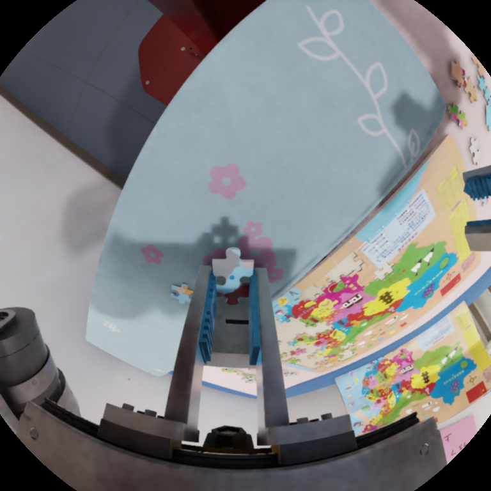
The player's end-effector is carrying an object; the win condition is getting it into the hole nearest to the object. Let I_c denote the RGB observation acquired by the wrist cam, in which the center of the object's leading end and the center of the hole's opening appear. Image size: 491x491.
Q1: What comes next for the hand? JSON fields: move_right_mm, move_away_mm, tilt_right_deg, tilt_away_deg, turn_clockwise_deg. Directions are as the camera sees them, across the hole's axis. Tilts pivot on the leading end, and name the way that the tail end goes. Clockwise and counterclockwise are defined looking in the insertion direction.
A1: {"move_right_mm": 6.1, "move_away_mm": 1.7, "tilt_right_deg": -1, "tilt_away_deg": -1, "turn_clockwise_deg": 3}

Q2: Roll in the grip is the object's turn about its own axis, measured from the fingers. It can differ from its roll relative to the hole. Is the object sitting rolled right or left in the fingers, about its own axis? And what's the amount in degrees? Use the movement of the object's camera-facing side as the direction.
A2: Right, 2 degrees
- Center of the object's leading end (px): (232, 304)
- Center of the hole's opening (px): (241, 322)
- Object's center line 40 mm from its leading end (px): (233, 251)
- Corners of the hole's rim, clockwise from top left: (225, 319), (257, 320), (257, 324), (225, 323)
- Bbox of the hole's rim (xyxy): [225, 319, 257, 324]
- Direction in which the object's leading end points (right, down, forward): [-0.05, 0.83, 0.56]
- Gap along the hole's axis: 22.3 mm
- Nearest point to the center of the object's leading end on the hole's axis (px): (242, 302)
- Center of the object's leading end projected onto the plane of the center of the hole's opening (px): (232, 323)
